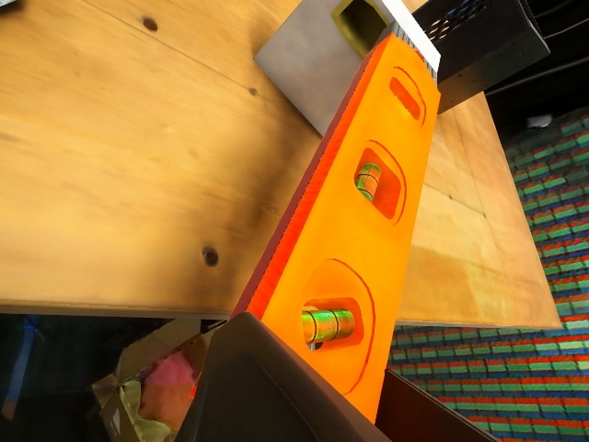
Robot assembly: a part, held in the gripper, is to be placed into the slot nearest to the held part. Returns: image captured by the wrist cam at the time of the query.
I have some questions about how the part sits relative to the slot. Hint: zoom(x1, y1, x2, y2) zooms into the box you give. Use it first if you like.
zoom(270, 0, 520, 250)
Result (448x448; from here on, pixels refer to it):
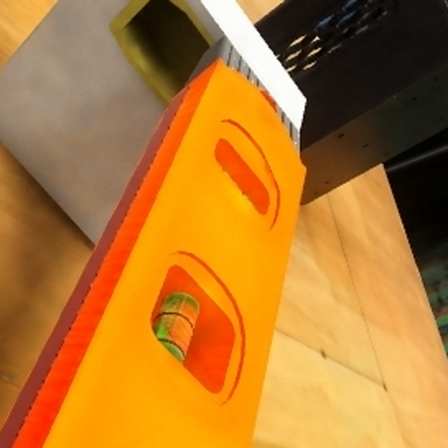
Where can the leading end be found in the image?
(253, 92)
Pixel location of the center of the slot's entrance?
(181, 66)
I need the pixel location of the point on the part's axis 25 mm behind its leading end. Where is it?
(240, 128)
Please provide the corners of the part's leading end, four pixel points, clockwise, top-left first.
(203, 52), (225, 32), (301, 131), (278, 146)
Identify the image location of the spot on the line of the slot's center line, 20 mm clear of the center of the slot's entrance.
(168, 87)
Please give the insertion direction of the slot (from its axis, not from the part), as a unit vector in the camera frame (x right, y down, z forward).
[0.34, -0.66, 0.67]
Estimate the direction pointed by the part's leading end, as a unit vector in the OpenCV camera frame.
[0.35, -0.71, 0.61]
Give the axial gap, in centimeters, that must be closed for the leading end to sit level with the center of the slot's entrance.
0.60 cm
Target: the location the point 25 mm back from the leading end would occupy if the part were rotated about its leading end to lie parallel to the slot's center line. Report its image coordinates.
(242, 122)
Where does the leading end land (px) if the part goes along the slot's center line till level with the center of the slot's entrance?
(255, 85)
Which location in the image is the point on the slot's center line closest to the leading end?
(177, 72)
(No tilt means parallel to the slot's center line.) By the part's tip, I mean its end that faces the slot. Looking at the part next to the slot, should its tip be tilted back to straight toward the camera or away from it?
Its tip should be tilted back away from the camera.
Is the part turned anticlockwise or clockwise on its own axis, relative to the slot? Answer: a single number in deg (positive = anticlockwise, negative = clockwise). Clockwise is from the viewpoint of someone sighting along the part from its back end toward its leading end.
0
